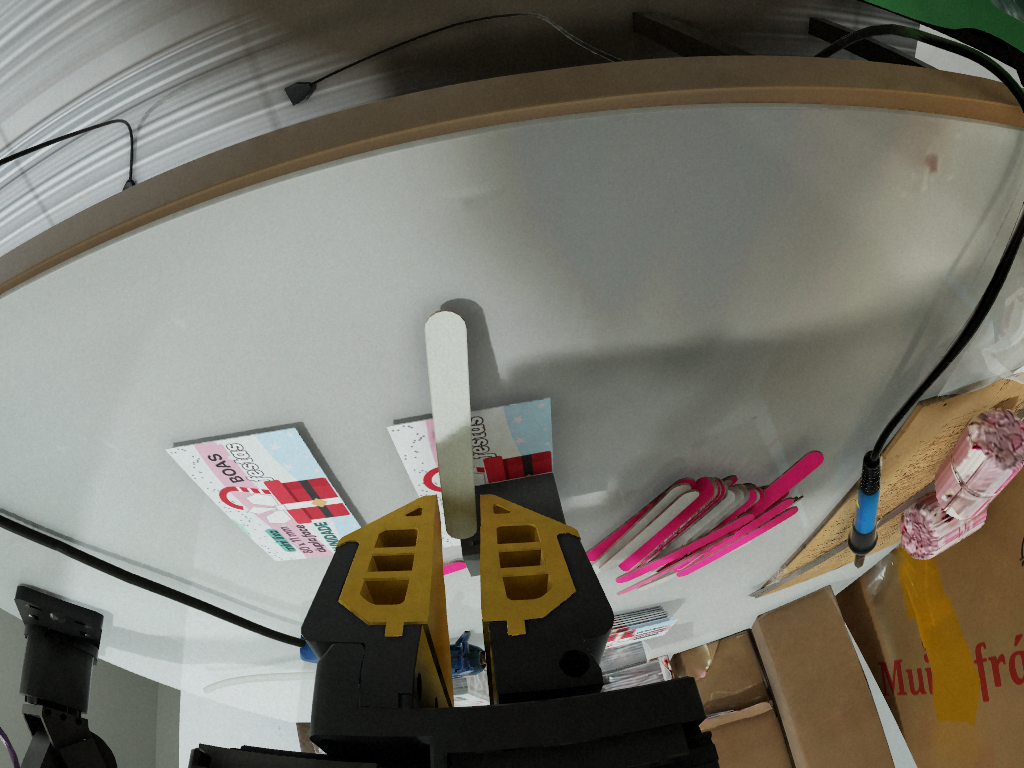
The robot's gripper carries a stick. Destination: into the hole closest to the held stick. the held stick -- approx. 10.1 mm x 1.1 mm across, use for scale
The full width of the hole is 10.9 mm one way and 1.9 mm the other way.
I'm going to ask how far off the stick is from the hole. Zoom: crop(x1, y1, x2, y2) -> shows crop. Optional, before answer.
crop(390, 450, 520, 580)
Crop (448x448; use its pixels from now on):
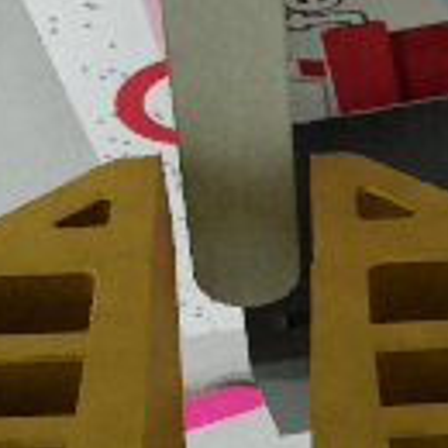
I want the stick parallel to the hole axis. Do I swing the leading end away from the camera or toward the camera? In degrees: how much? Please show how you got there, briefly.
Leading end at (249, 303)
30 mm back along its center line: (228, 74)
If it were straight, that would be at (189, 151)
The difference has a component of 68.4 px away from the camera
At about 10.16 px/mm, that's 68.4 / 10.16 = 6.7 mm
Its tail end leans asin(6.7 / 30) = 13° that way, so its leading end points toward the camera
Answer: 13 degrees away
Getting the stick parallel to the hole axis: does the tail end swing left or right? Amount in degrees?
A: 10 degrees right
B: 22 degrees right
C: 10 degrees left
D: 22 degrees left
C
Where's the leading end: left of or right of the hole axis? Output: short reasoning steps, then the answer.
Leading end at (249, 303), hole at (338, 311)
Gap along the axis ≈ 5.4 mm
Pushed straight in, it lands at (259, 325)
Its miss has a component of 79.5 px left
Scale that way ≈ 10.18 px/mm
Offset = 79.5 / 10.18 = 7.8 mm
Answer: Left
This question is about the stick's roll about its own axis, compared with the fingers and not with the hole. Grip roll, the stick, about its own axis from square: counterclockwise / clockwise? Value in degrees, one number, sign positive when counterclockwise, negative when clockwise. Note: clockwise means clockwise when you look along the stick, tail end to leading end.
+2
